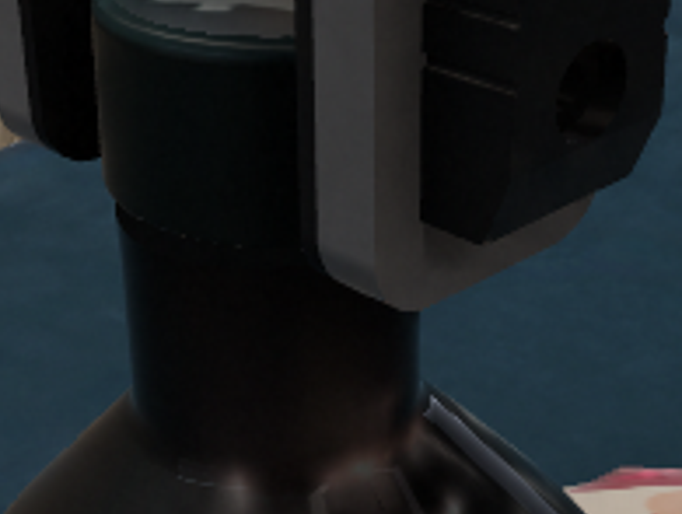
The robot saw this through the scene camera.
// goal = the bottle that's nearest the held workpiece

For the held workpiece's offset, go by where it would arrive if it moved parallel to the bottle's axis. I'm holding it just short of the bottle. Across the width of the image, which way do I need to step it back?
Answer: To the left.
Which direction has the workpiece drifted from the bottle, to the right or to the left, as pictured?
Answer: It has drifted to the right.
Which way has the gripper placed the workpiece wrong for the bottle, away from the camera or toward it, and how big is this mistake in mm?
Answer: Toward the camera, 4.7 mm.
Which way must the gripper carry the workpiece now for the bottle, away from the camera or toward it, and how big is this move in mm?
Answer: Away from the camera, 4.7 mm.
